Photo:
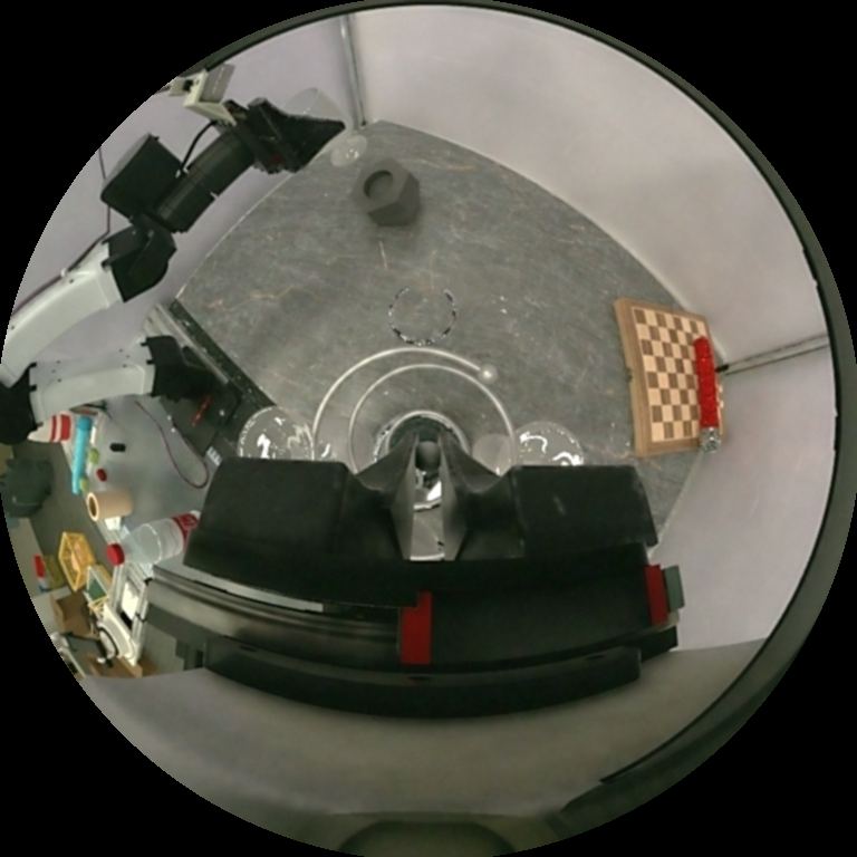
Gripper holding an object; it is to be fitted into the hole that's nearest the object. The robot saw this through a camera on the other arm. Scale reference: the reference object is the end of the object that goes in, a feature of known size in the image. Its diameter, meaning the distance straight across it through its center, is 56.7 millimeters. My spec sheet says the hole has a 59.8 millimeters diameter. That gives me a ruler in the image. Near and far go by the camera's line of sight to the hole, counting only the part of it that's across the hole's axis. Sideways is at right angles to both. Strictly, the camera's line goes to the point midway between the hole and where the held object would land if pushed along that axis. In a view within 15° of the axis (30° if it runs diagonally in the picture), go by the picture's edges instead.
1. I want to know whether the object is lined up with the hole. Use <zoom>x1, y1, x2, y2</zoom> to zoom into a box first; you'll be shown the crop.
<zoom>250, 20, 450, 220</zoom>
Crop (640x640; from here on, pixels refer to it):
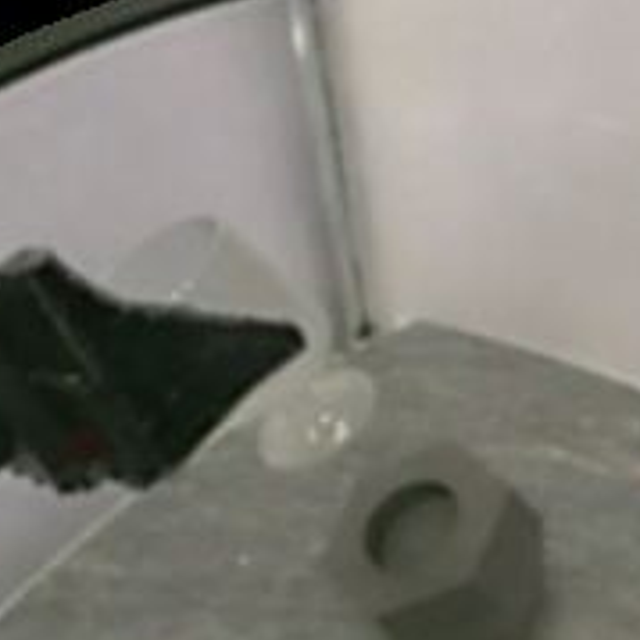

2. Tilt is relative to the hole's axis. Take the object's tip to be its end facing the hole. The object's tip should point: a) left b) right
b

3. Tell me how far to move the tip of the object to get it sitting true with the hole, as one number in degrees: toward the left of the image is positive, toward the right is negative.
-4.7°

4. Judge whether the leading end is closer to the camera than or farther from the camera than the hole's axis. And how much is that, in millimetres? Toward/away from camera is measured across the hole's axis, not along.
Hard to tell from this view: probably between 33.0 mm closer and 20.0 mm closer. A closer look or another angle would help.

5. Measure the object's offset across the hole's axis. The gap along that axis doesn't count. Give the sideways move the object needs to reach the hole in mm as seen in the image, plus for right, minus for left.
-15.4 mm

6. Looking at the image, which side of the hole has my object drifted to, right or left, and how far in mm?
Right, 15.4 mm
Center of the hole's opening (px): [409, 524]
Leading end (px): [318, 420]
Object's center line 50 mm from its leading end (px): [249, 360]
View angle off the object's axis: 53.3°
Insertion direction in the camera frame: [0.38, -0.27, 0.89]
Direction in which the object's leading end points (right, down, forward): [0.34, -0.19, 0.92]

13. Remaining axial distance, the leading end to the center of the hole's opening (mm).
Unclear from this far: about 92 to 150 mm. A closer look would settle it.
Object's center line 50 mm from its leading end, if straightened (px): [243, 369]
